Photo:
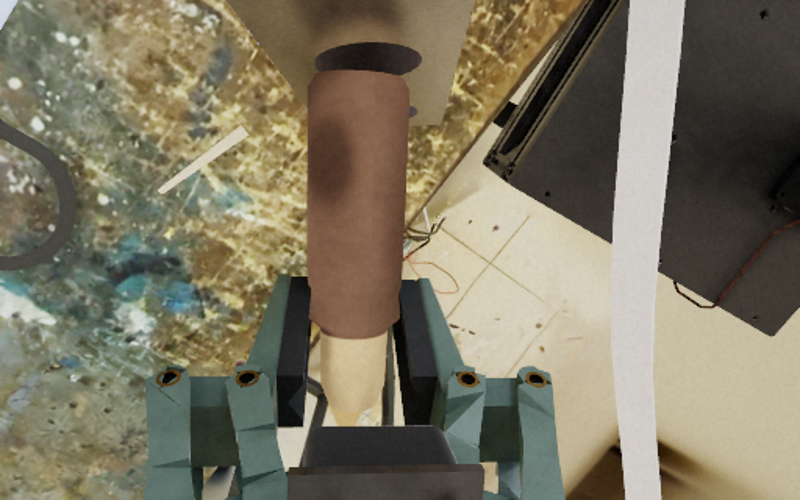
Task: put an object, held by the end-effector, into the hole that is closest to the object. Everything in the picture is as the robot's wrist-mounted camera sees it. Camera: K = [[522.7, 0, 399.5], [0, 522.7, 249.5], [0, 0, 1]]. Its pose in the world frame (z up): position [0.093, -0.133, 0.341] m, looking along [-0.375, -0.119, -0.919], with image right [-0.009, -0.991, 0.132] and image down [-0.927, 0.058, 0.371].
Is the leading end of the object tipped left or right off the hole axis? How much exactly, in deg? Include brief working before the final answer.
Leading end at (359, 77)
50 mm back along its center line: (356, 222)
If it were straight, that would be at (367, 223)
The difference has a component of 11.9 px left
At about 2.86 px/mm, that's 11.9 / 2.86 = 4.2 mm
Its tail end leans asin(4.2 / 50) = 5° that way, so its leading end points right
So: right, 5°
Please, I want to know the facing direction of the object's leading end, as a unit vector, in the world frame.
[0.98, -0.07, -0.21]
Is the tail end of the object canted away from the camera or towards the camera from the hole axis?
away
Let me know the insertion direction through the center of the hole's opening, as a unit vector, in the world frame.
[0.93, 0.00, -0.37]
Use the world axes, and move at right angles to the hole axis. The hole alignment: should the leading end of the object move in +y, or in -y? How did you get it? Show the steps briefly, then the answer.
Move right ≈ 3.2 mm, along [0.03, -1.00, 0.07]
Move away from the camera ≈ 0.2 mm, along [-0.37, -0.07, -0.93]
y: 3.2 × -1.0 + 0.2 × -0.07 = -3.2 mm
So: -y
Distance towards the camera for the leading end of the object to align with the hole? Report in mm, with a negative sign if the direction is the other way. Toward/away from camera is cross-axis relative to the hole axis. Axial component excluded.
-0.2
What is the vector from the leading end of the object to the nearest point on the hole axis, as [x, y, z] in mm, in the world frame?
[0.0, -3.2, 0.0]
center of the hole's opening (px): (368, 63)
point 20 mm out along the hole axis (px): (371, 121)
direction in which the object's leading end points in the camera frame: [0.03, -0.99, -0.17]
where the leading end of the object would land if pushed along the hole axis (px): (358, 63)
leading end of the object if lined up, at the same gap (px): (368, 77)
